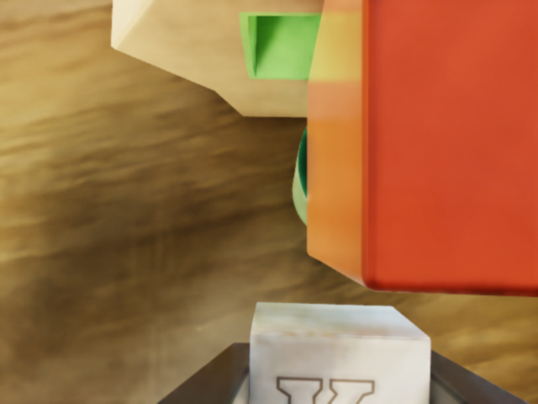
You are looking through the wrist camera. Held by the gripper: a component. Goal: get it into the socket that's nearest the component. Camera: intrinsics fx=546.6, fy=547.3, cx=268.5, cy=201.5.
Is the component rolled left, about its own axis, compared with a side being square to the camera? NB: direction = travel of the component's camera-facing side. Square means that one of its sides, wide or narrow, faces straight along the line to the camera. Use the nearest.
no
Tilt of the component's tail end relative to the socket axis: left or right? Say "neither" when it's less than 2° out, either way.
neither
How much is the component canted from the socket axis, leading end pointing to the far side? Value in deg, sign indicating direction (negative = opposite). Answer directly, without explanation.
-3.5
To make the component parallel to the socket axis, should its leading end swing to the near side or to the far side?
far side
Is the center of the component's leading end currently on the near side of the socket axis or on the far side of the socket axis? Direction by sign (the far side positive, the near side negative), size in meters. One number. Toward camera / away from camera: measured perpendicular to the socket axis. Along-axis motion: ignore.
0.009
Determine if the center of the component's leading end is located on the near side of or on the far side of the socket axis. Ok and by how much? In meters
far side, 0.009 m
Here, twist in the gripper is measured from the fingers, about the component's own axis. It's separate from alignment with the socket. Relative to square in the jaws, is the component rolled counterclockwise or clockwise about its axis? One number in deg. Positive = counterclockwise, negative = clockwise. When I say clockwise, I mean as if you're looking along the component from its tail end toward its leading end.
0.4
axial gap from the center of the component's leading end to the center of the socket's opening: 0.049 m
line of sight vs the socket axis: 70.2°
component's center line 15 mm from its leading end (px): [329, 395]
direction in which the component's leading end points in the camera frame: [0.03, -1.00, 0.02]
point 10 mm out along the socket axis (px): [335, 105]
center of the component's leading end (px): [331, 316]
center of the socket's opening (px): [336, 52]
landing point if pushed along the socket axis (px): [333, 67]
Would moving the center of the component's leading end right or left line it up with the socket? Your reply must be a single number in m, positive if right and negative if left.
0.000
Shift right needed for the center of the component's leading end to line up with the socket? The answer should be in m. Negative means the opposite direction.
0.000
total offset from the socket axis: 0.009 m
